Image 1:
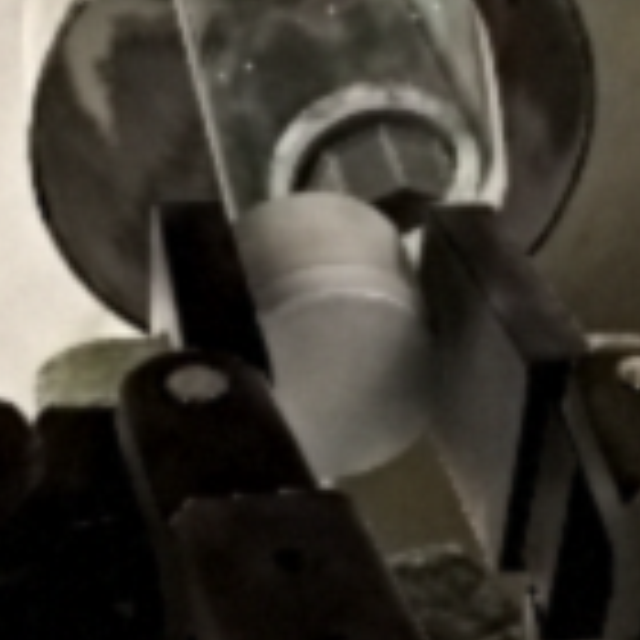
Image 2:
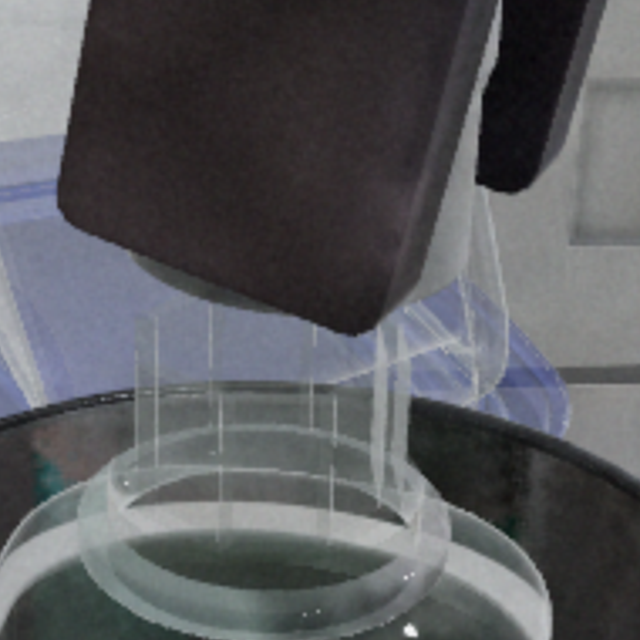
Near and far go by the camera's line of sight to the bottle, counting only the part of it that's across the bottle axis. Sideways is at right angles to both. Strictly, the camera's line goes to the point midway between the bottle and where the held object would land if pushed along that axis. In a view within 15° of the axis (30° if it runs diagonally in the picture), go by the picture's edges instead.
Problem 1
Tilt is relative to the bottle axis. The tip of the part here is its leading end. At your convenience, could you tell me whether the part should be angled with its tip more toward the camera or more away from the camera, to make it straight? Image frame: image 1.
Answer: Toward
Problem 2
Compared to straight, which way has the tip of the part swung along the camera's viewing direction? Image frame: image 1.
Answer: Away from the camera
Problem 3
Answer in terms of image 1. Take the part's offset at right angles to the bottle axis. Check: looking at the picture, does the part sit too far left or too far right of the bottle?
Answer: Too far left
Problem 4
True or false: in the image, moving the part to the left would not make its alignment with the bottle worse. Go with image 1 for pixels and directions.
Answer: False
